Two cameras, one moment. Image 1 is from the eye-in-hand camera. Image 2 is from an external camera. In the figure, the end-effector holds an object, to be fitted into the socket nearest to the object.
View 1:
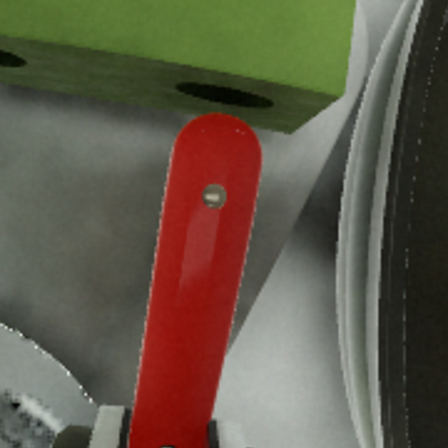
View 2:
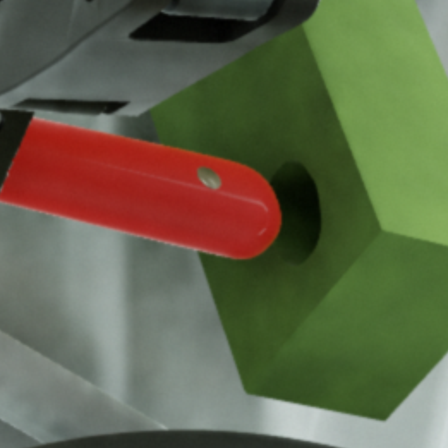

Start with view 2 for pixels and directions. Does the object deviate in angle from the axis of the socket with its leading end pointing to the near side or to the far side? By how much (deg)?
0°

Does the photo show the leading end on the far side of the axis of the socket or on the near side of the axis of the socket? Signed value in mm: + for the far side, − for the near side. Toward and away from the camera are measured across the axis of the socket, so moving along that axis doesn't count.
0.6

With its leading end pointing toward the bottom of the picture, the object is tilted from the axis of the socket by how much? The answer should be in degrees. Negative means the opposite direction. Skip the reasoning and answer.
0
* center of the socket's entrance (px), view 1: (224, 95)
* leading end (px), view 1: (224, 114)
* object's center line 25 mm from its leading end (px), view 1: (202, 242)
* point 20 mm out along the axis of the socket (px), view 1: (206, 198)
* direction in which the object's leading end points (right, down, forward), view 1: [0.17, -0.98, 0.02]
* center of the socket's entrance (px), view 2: (293, 212)
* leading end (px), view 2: (272, 219)
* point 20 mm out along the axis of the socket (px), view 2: (193, 189)
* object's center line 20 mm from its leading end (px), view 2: (172, 195)
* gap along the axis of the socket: 3.3 mm
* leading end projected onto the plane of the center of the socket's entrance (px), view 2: (288, 222)
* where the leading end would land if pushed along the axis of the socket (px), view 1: (227, 98)

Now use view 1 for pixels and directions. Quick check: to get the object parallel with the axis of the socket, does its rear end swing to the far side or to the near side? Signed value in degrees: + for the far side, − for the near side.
0
